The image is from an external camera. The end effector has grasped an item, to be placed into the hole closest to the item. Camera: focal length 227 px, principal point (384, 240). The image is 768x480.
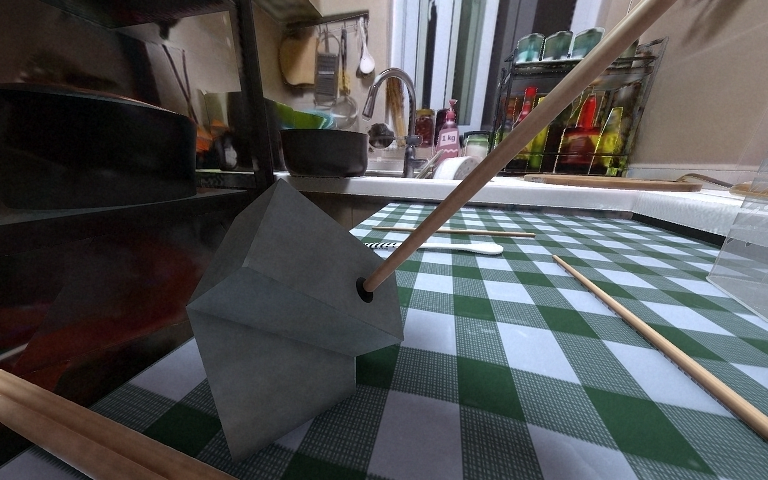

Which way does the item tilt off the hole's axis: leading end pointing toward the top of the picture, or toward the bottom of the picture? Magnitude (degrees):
down, 18 degrees

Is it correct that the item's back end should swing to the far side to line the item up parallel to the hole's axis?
no
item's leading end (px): (366, 288)
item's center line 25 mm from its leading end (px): (416, 239)
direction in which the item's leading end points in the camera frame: [-0.68, 0.70, 0.22]
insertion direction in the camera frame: [-0.81, 0.45, 0.39]

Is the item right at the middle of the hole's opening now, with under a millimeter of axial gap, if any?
yes
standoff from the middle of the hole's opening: 0.8 mm
